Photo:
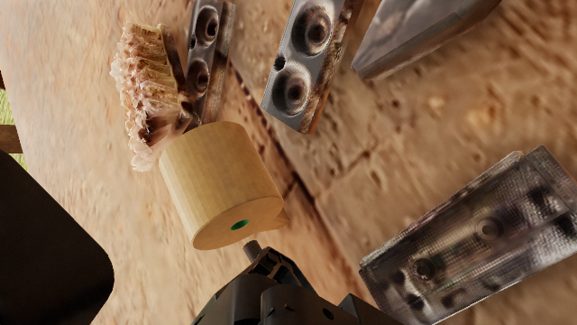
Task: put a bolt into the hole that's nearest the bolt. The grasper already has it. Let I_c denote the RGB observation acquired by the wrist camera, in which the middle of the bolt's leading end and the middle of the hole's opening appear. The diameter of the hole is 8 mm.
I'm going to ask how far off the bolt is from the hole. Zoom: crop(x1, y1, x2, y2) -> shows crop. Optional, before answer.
crop(190, 190, 290, 290)
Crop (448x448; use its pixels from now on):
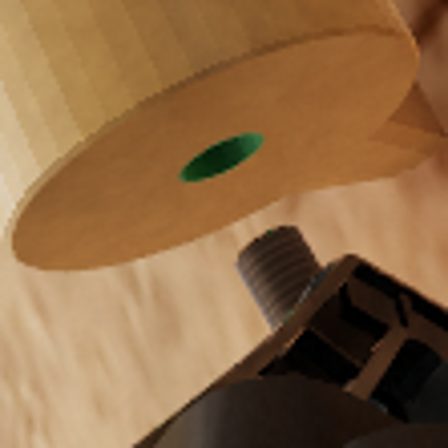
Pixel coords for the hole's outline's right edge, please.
(260, 138)
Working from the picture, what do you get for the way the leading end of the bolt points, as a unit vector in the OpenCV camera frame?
[-0.53, -0.76, 0.38]
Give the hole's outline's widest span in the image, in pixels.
86
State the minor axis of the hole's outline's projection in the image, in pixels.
27
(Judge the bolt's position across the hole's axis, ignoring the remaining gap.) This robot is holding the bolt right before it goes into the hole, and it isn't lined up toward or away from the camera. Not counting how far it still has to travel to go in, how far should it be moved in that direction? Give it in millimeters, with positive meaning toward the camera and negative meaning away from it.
+3.4 mm
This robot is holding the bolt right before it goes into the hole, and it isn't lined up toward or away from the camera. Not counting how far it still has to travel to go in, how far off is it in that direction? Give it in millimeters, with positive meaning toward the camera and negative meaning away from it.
-3.4 mm
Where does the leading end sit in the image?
(263, 242)
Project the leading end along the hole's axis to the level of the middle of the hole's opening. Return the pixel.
(227, 167)
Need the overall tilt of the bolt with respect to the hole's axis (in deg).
5
